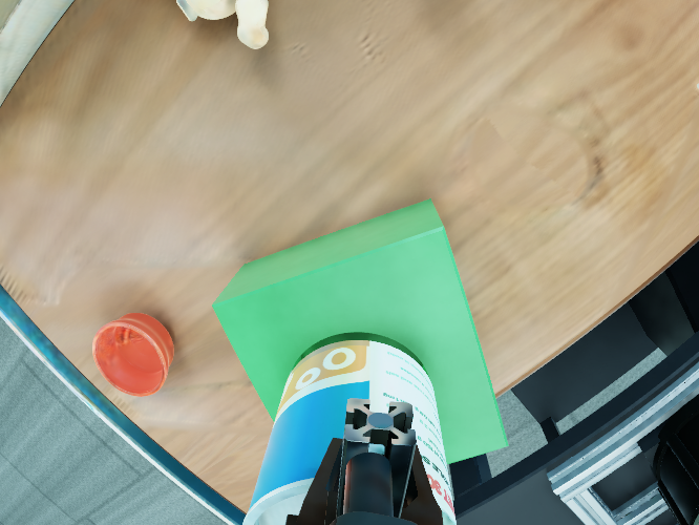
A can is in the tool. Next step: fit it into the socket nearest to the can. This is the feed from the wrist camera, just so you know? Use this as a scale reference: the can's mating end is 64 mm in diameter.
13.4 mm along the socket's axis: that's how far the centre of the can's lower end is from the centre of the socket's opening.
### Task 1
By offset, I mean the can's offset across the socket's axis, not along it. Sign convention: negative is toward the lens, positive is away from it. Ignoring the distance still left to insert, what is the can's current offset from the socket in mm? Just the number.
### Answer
-4.2
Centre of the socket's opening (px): [359, 395]
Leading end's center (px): [358, 405]
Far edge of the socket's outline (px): [354, 449]
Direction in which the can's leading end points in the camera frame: [0.02, -0.33, 0.94]
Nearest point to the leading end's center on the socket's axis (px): [357, 413]
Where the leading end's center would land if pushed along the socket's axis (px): [360, 388]
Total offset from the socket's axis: 4.2 mm
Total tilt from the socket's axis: 1 deg
